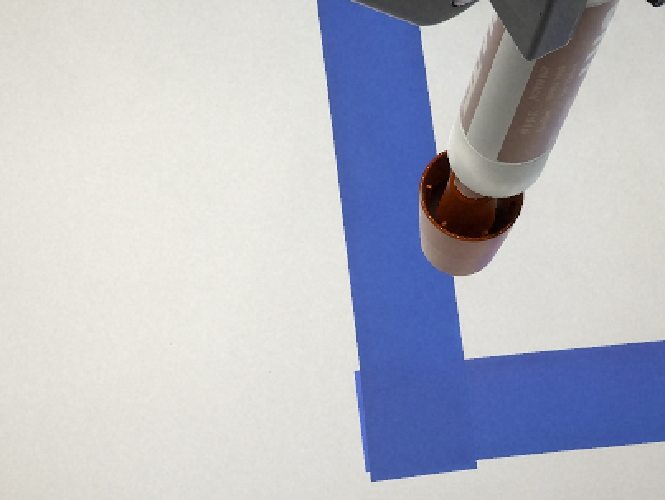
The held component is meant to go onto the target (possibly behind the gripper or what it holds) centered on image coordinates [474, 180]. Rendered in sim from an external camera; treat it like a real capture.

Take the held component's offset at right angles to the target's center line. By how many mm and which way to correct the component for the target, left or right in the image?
2.3 mm left
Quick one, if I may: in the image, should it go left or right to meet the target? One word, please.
left
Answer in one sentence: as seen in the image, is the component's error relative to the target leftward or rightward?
Its error is rightward.
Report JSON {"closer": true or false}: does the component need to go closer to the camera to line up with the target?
{"closer": true}
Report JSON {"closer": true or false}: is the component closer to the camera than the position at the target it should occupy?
{"closer": false}
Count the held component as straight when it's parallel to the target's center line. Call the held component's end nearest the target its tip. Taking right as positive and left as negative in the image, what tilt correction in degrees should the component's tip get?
2.4°
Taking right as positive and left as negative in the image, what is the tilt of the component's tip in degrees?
-2.4°
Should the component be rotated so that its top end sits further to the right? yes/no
no
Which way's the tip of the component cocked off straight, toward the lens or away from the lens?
Away
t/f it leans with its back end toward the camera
true
